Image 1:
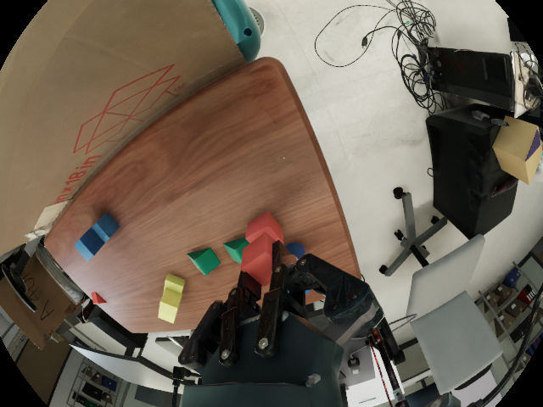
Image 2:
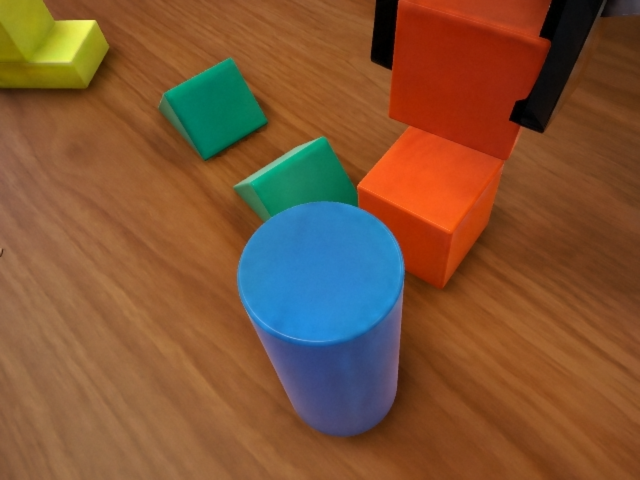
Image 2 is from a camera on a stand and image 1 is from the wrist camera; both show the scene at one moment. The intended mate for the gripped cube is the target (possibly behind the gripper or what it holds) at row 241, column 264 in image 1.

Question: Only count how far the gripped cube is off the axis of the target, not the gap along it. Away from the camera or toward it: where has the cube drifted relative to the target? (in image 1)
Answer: Toward it
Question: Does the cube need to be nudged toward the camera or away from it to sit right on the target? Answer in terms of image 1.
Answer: Away from it
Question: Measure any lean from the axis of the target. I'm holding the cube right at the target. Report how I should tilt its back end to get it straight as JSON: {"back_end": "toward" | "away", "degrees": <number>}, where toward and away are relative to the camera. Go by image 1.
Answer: {"back_end": "away", "degrees": 3.1}
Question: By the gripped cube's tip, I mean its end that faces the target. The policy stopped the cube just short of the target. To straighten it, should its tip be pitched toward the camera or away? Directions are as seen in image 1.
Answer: Its tip should be pitched toward the camera.
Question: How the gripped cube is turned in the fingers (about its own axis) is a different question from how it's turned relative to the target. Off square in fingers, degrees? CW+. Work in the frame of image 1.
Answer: -5.5°
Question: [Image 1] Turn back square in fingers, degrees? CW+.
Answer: +5.5°
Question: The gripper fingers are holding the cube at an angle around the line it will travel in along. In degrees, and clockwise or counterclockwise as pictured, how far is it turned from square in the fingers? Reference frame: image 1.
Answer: 5.5 degrees, counterclockwise
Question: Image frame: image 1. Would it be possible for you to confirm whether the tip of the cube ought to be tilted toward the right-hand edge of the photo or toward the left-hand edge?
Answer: It ought to be tilted toward the right-hand edge.
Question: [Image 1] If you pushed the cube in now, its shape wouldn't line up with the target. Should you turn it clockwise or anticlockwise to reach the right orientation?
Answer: Turn it clockwise.
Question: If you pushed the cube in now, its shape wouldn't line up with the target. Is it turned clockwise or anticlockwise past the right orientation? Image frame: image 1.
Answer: It's turned anticlockwise past it.
